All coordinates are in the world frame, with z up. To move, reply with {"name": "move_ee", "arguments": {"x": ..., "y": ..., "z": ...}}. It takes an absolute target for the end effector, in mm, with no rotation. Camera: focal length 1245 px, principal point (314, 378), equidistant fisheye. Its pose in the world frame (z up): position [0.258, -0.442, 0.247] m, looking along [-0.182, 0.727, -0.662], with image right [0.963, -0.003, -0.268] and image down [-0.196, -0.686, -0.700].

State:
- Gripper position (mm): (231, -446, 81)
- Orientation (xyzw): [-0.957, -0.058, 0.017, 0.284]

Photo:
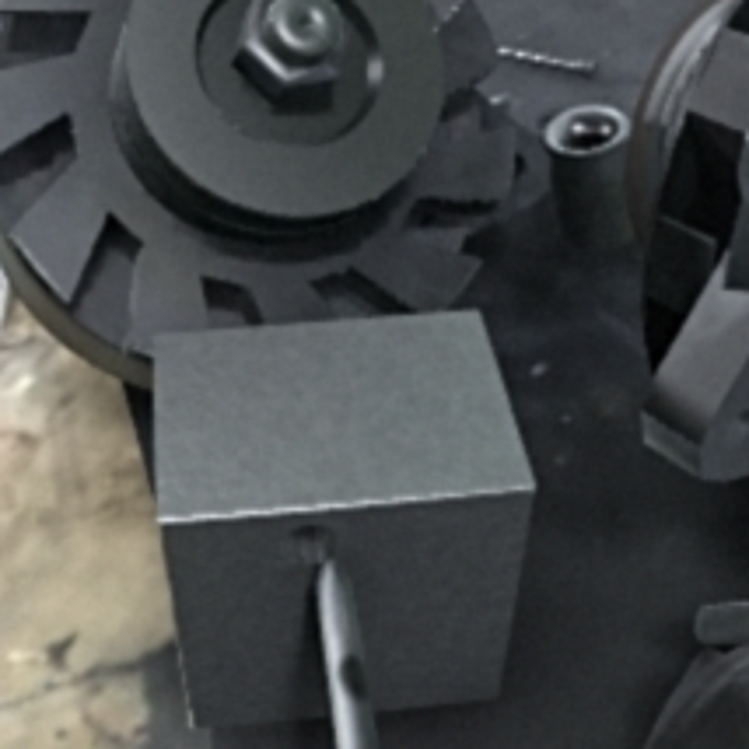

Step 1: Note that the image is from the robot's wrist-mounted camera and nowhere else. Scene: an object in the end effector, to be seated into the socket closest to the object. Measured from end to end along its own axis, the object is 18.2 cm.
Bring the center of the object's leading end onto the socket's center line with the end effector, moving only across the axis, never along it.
{"name": "move_ee", "arguments": {"x": 228, "y": -446, "z": 82}}
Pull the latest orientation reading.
[-0.957, -0.058, 0.017, 0.284]
